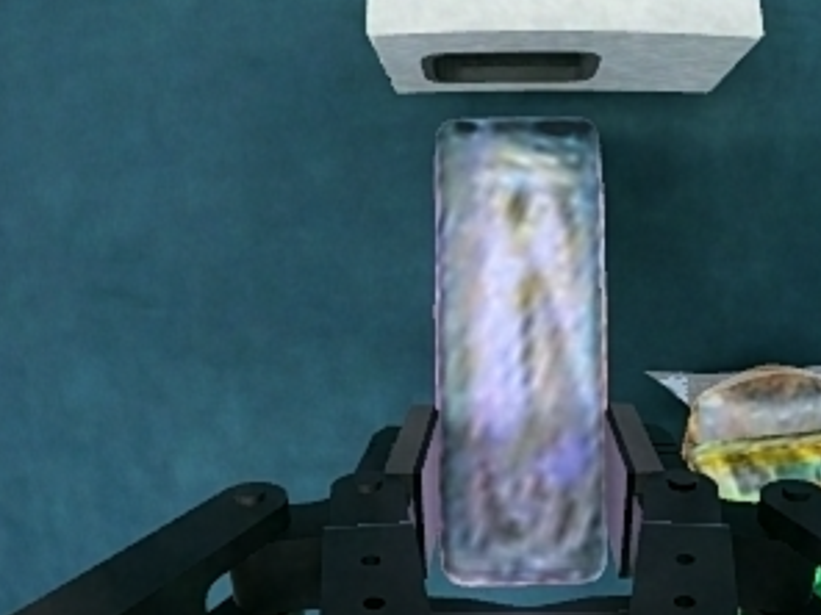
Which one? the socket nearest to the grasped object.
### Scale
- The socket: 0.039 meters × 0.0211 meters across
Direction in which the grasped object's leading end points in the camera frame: [-0.01, -0.98, 0.22]
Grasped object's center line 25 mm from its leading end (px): x=518, y=227
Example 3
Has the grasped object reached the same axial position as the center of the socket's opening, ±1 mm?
No
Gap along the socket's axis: 17.1 mm
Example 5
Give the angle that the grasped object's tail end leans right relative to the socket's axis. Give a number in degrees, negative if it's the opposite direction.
0
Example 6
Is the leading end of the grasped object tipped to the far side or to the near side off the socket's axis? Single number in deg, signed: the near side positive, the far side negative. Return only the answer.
-11
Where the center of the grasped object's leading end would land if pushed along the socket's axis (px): x=514, y=61
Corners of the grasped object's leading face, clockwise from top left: x=439, y=115, x=591, y=111, x=585, y=140, x=447, y=144
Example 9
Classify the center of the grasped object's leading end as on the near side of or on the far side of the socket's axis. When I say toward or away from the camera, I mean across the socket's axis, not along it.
Near side
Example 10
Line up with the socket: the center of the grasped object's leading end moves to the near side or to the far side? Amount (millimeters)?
4.4 mm to the far side
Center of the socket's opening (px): x=510, y=67
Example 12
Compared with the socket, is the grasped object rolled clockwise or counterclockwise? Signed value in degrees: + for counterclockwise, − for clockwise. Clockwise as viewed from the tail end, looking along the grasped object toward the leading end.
2
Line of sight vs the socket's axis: 71°
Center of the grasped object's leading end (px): x=515, y=128
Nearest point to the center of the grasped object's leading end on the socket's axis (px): x=511, y=132
